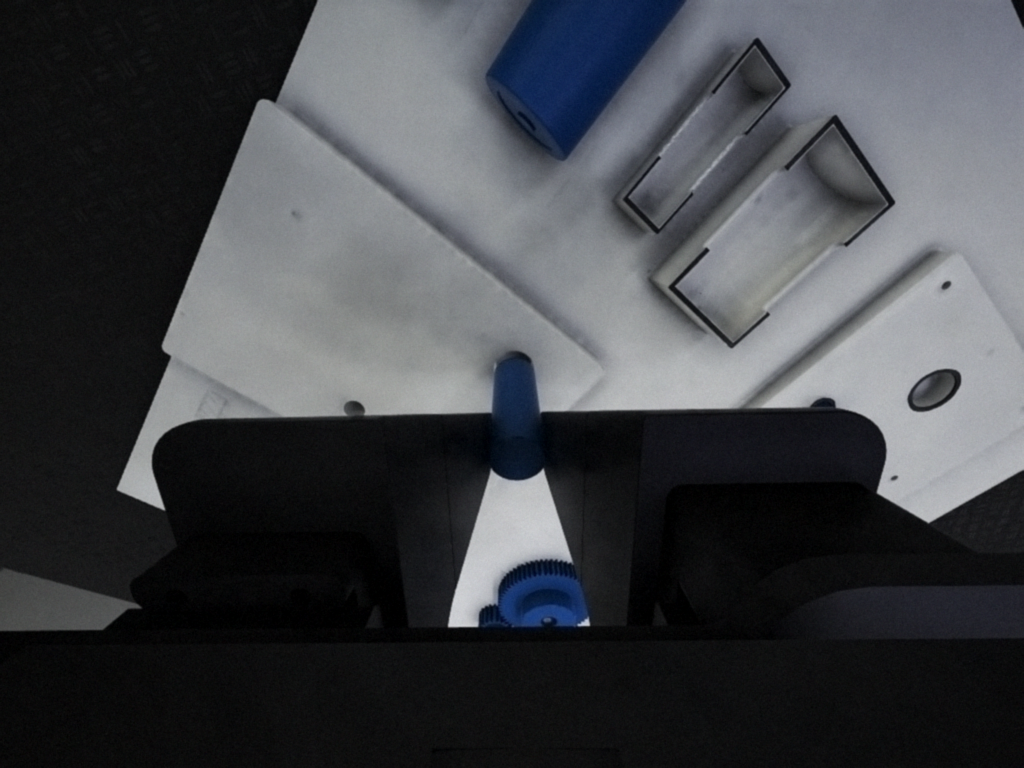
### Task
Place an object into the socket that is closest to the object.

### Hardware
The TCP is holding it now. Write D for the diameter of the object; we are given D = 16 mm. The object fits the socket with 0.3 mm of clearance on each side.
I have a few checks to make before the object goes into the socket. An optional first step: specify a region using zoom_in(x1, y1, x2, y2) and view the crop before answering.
zoom_in(380, 310, 570, 500)
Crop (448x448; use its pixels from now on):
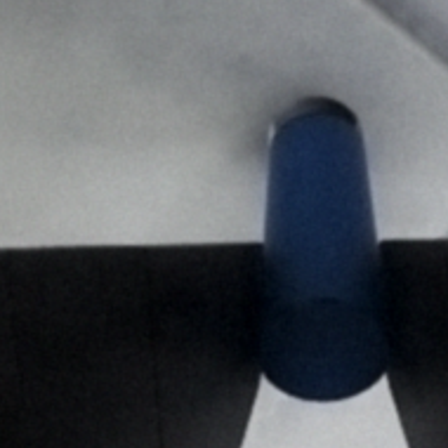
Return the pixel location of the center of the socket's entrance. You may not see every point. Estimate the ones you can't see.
(315, 141)
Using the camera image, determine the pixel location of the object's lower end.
(317, 154)
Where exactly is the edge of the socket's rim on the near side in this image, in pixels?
(313, 96)
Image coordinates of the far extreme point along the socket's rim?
(318, 183)
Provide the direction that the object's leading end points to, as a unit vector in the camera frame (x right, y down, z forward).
[-0.01, -0.50, 0.87]
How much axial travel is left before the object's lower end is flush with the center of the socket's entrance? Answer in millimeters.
10.5 mm
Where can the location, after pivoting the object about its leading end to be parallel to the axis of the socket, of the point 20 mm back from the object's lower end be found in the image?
(320, 212)
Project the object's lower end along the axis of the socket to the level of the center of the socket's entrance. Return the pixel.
(316, 129)
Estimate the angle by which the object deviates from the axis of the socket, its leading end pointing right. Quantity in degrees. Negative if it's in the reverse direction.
+1
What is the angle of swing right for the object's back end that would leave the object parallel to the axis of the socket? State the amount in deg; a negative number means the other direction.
+1
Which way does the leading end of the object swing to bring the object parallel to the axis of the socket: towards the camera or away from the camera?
Away
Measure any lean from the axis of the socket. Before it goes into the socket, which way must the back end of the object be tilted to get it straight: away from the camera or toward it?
The back end must be tilted 4° toward the camera.
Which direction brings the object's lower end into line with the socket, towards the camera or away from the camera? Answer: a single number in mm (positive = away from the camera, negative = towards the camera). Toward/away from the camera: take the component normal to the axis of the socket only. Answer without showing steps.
+2.3
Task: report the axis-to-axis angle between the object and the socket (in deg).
4
